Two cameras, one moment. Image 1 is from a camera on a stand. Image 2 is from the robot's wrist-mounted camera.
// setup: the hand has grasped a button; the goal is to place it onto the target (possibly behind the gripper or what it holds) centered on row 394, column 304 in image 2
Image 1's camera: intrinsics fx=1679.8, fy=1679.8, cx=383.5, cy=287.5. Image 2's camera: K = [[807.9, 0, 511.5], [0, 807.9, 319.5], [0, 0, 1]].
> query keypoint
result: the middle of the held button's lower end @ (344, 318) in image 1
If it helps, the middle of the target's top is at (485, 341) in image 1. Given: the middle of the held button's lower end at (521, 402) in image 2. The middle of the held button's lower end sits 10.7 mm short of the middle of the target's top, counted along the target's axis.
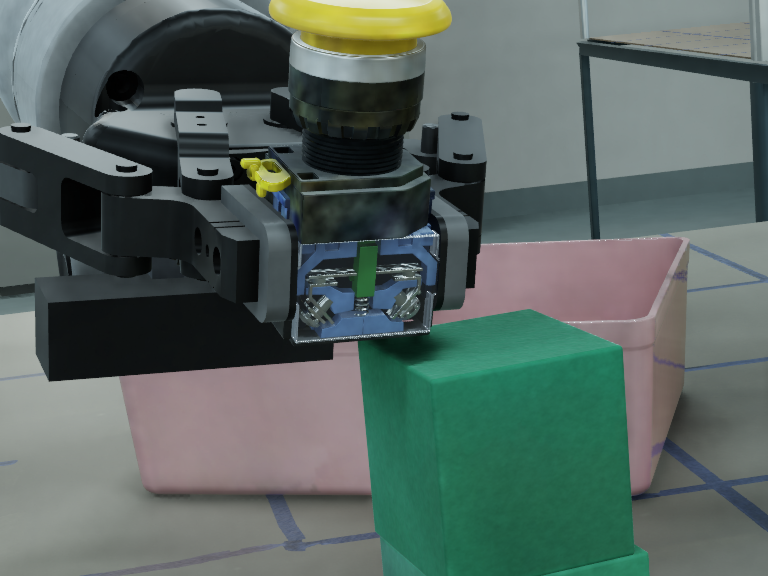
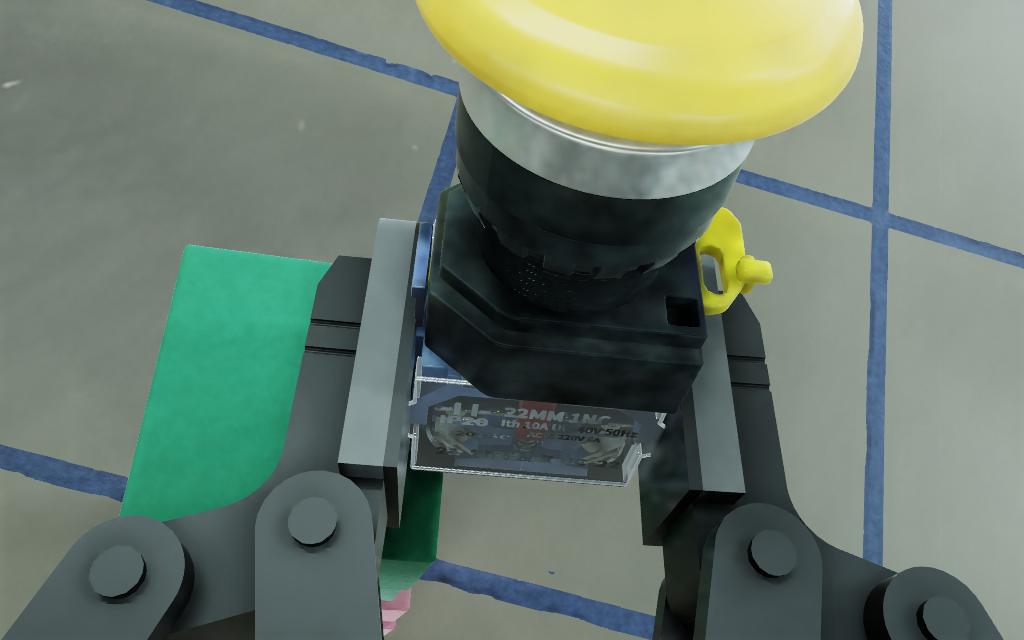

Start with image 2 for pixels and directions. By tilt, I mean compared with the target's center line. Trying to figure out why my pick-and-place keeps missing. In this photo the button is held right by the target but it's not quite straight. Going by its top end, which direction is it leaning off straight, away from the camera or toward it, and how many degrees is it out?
Away from the camera, 12°

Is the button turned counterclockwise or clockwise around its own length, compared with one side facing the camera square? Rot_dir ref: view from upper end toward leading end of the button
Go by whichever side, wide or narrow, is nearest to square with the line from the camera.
counterclockwise

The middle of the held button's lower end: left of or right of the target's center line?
right

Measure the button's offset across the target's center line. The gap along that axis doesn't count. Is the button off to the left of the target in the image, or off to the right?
It's off to the right.

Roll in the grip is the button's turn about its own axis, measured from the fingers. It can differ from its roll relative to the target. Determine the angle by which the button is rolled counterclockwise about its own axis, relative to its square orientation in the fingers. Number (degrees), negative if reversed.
0

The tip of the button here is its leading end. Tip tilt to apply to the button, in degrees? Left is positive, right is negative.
+6°

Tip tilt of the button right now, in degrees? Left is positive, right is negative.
-6°

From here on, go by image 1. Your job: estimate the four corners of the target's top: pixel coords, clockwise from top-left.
(355, 337), (531, 307), (625, 345), (430, 380)

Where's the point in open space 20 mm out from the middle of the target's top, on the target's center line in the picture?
(478, 257)

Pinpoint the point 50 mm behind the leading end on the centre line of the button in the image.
(357, 105)

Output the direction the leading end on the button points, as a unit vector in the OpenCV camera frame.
[-0.06, 0.92, 0.38]

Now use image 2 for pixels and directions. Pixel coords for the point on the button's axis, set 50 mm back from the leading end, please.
(583, 162)

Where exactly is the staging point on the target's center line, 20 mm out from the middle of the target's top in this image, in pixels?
(298, 350)

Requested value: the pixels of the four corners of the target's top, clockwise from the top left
(183, 240), (461, 277), (437, 563), (110, 539)

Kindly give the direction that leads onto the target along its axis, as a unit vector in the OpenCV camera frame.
[-0.19, 0.39, 0.90]

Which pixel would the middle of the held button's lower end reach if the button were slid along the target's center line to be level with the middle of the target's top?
(508, 421)

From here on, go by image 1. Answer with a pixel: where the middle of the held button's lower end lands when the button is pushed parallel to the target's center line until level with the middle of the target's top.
(349, 363)

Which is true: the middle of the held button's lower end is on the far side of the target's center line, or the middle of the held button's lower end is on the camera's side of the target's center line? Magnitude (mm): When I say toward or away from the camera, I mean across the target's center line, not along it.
camera's side, 11 mm

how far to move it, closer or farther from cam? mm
farther, 11 mm
